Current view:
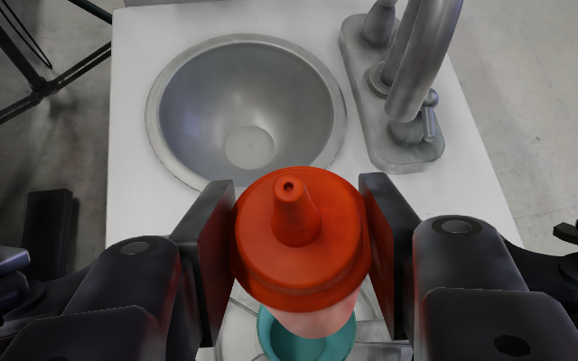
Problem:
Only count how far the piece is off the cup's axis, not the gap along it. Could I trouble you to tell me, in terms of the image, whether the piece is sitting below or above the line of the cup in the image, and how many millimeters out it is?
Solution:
Above, 7.2 mm
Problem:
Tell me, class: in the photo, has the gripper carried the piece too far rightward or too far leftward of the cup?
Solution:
It has carried it too far leftward.
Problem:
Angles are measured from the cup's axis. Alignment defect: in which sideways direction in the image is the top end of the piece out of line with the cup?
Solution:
Left
